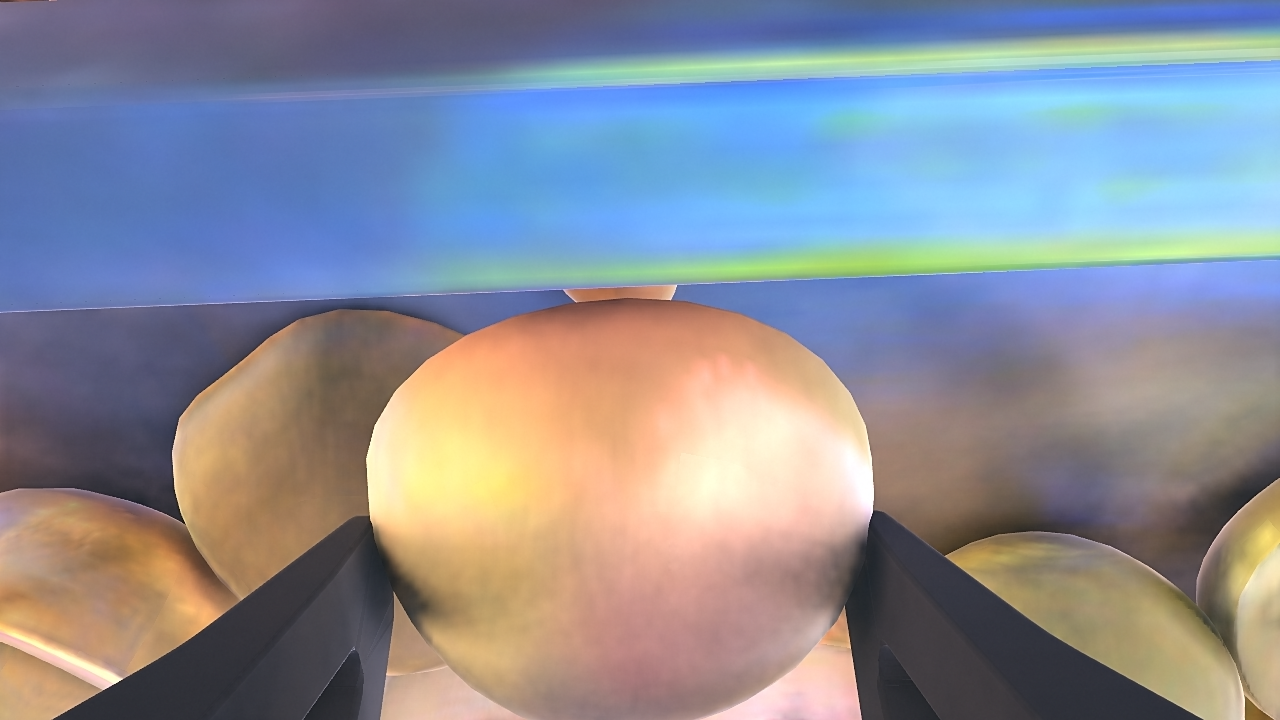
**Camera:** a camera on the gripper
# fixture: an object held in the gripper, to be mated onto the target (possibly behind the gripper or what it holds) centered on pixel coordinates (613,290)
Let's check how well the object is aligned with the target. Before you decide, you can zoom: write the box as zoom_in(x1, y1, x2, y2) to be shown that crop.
zoom_in(310, 30, 1000, 720)
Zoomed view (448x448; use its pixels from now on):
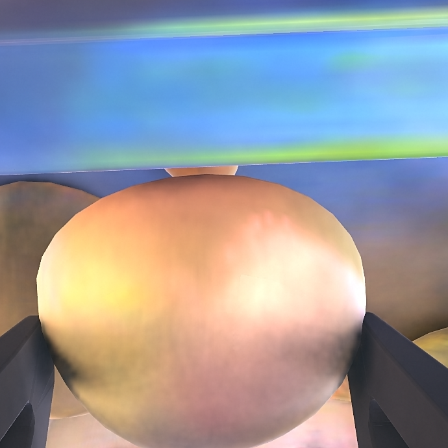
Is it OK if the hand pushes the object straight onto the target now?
Yes. It's lined up and straight, so slide it straight on.
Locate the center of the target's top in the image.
(197, 168)
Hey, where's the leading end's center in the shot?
(203, 295)
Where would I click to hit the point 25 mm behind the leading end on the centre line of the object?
(206, 429)
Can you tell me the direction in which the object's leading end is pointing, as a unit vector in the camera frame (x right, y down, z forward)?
[-0.03, -0.69, 0.72]
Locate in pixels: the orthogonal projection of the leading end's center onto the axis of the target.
(202, 301)
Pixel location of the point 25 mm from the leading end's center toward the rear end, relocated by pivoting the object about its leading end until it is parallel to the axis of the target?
(209, 428)
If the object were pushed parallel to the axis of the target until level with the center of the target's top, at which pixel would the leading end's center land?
(198, 163)
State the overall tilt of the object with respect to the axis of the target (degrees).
1°
